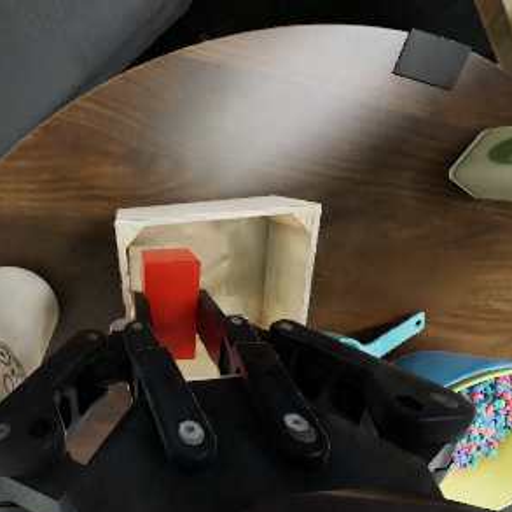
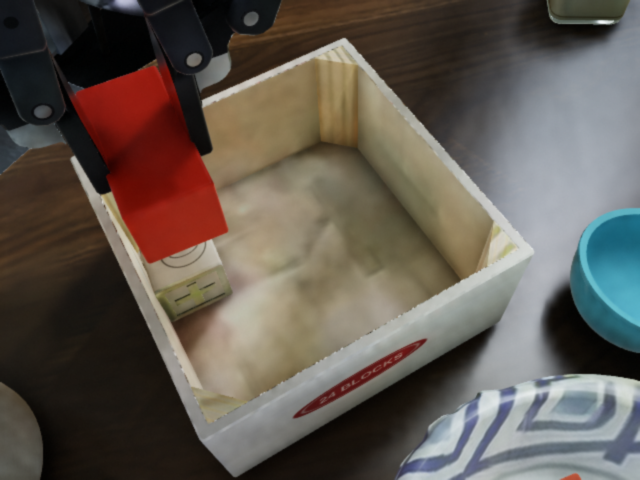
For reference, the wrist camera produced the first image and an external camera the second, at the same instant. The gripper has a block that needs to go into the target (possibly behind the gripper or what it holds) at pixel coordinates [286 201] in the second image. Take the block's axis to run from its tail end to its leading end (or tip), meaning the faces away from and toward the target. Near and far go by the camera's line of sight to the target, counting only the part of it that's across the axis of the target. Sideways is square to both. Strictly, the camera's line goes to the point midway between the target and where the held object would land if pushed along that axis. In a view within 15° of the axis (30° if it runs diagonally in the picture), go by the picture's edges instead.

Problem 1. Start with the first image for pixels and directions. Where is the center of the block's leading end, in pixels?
[164, 294]
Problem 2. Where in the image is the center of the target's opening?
[217, 307]
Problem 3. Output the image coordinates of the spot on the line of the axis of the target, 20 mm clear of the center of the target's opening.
[227, 321]
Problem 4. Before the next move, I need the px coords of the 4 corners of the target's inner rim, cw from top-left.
[122, 228], [314, 210], [293, 371], [138, 387]
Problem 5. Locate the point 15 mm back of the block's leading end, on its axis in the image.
[168, 304]
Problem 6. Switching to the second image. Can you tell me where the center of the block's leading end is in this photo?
[162, 186]
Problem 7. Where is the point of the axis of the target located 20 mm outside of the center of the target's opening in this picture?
[281, 169]
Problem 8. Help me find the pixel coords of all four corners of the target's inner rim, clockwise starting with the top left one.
[82, 159], [341, 45], [518, 249], [207, 425]
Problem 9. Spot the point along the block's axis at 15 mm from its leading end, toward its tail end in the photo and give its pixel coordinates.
[151, 160]
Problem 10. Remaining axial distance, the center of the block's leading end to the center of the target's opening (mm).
14 mm
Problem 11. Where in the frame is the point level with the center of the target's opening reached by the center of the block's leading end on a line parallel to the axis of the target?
[172, 208]
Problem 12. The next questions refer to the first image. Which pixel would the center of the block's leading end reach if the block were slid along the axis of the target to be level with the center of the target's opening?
[161, 286]
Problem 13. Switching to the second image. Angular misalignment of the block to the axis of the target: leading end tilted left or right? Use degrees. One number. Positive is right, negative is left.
-1
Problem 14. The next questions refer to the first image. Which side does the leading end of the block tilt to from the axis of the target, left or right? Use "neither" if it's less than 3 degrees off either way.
neither
